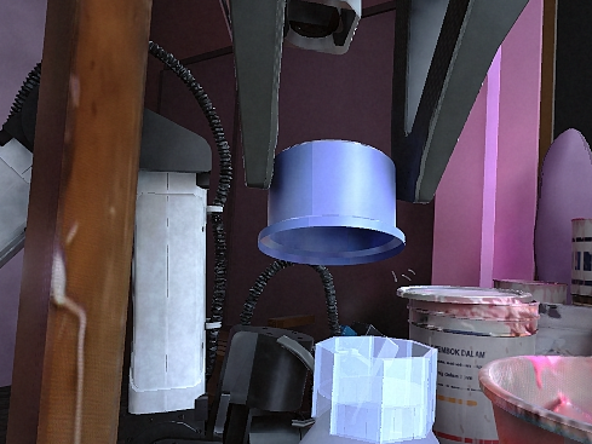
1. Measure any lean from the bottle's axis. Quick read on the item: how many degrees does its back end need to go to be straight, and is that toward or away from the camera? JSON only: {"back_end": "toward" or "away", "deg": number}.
{"back_end": "toward", "deg": 15}

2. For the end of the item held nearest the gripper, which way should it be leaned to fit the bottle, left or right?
right

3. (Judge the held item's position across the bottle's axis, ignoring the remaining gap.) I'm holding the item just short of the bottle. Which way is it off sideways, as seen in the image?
Left.

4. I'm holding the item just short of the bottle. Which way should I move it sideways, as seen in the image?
Right.
